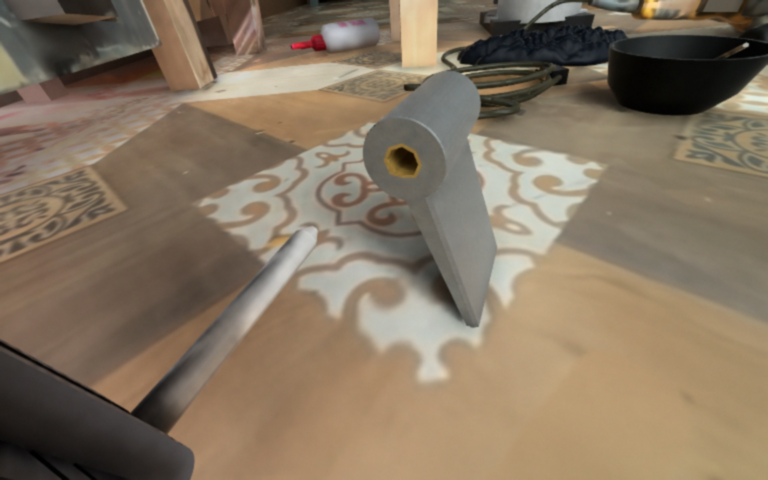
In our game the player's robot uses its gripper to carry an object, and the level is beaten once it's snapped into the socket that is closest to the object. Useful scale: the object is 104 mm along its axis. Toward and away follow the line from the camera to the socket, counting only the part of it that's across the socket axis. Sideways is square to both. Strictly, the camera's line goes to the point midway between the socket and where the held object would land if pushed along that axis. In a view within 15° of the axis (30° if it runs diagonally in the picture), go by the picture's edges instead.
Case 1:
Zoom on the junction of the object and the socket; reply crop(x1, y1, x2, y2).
crop(160, 70, 470, 380)
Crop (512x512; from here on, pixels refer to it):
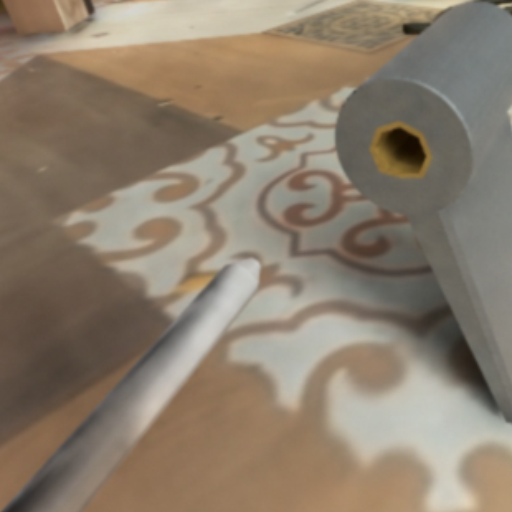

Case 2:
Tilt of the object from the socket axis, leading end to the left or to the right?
Left

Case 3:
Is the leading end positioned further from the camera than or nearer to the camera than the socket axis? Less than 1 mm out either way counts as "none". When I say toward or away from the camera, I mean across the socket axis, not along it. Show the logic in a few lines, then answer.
Leading end at (254, 263), socket at (400, 153)
Gap along the axis ≈ 28.8 mm
Pushed straight in, it lands at (347, 163)
Its miss has a component of 42.6 px further from the camera
Scale that way ≈ 5.01 px/mm
Offset = 42.6 / 5.01 = 8.5 mm
So: Further

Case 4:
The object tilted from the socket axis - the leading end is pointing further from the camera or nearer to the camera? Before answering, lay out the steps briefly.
If it were straight, the object would be seen about 53° from end-on
It's seen about 55° from end-on
Its tail end leans 55 - 53 = 2° further from the camera, so its leading end points nearer to the camera
So: Nearer

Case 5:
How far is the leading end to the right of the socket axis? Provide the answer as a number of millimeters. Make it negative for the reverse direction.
-5.4

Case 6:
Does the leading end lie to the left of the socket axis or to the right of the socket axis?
Left
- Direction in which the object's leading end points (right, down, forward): [0.39, -0.65, 0.65]
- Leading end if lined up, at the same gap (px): (315, 259)
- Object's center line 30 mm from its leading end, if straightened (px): (72, 458)
